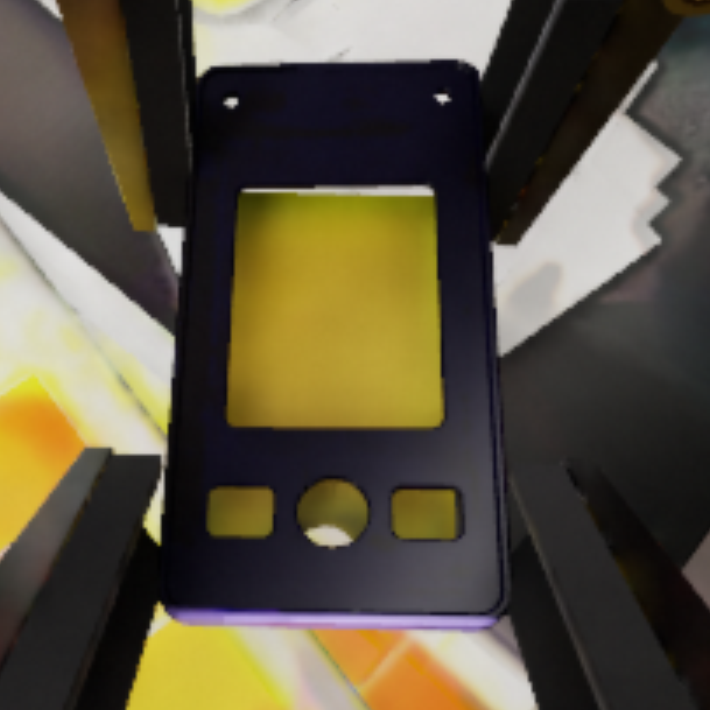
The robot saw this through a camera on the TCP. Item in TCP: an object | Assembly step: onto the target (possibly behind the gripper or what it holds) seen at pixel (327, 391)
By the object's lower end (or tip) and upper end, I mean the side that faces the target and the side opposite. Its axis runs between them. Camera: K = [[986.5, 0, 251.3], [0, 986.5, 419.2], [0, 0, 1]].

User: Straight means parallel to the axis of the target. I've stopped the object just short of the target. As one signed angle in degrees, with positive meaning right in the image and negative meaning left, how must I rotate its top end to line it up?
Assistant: 6°

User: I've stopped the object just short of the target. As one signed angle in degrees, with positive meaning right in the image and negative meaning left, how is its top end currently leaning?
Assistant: -6°

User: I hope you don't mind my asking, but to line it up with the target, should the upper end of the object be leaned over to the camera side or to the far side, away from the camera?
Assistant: Camera side

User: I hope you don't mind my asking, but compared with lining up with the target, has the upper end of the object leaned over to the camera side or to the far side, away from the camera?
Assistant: Far side

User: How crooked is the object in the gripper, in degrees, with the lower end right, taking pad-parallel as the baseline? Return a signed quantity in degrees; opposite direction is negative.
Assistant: 1

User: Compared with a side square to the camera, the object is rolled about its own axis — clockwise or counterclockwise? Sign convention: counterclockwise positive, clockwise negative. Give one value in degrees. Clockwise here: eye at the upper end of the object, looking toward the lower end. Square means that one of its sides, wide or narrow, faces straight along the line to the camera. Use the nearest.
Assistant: 1

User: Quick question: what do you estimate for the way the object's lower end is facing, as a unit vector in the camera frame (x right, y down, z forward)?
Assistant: [0.07, 0.38, 0.92]

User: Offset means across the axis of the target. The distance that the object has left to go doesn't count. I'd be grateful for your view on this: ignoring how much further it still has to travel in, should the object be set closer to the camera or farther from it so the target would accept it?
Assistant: closer

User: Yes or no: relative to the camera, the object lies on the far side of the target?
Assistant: Yes

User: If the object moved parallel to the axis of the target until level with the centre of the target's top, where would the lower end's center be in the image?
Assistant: [328, 349]

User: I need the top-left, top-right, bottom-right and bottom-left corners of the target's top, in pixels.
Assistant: [209, 189], [447, 196], [461, 621], [189, 613]

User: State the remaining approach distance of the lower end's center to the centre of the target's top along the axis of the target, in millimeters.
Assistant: 11.6 mm

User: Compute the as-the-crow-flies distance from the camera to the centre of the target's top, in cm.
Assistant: 17.8 cm

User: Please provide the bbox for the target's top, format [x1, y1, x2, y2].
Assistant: [189, 189, 461, 621]

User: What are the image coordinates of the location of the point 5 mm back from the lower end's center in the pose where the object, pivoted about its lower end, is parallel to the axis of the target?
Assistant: [336, 313]

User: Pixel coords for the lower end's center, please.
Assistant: [334, 325]

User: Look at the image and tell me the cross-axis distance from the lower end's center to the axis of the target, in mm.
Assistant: 8.1 mm
